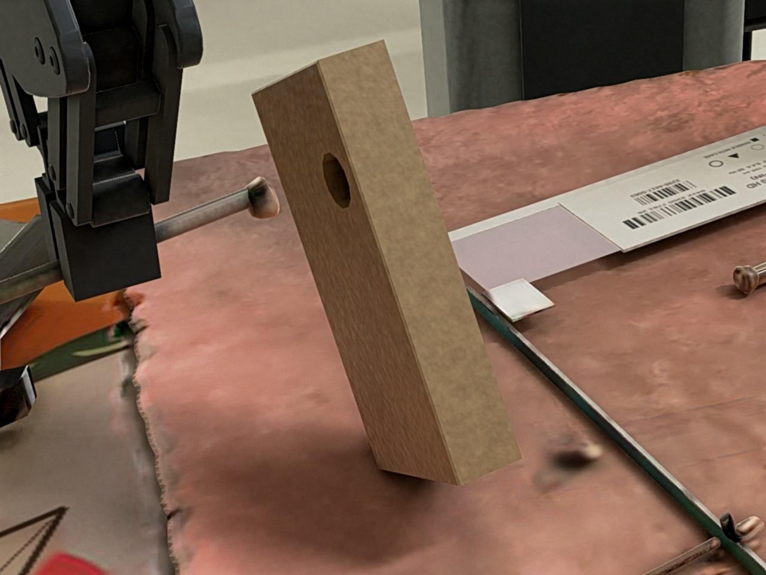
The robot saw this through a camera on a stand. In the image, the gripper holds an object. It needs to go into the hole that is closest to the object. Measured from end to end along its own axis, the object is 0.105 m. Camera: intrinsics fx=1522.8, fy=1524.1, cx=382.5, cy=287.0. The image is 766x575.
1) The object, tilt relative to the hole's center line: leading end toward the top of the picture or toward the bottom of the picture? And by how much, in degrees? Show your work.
Leading end at (272, 194)
50 mm back along its center line: (50, 281)
If it were straight, that would be at (49, 272)
The difference has a component of 9.5 px toward the bottom of the picture
At about 4.97 px/mm, that's 9.5 / 4.97 = 1.9 mm
Its tail end leans asin(1.9 / 50) = 2° that way, so its leading end points toward the top of the picture
Final answer: Up, 2°

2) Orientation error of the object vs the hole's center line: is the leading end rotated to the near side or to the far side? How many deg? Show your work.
If it were straight, the object would be seen about 71° from end-on
It's seen about 75° from end-on
Its tail end leans 75 - 71 = 4° to the far side, so its leading end points to the near side
Final answer: Near side, 4°

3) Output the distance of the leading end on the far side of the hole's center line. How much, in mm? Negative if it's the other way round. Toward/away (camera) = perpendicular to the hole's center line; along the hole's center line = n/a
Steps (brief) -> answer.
Leading end at (272, 194), hole at (336, 180)
Gap along the axis ≈ 17.8 mm
Pushed straight in, it lands at (345, 169)
Its miss has a component of 12.6 px to the near side
Scale that way ≈ 1.68 px/mm
Offset = 12.6 / 1.68 = 7.5 mm
Final answer: -7.5

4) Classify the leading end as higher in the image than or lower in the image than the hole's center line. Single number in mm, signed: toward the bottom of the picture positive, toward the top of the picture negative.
-1.6

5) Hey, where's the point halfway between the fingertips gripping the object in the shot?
(107, 284)

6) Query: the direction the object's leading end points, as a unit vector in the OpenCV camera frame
[0.88, -0.37, 0.29]

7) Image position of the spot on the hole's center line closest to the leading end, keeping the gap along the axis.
(264, 205)

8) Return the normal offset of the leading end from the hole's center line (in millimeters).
7.7 mm
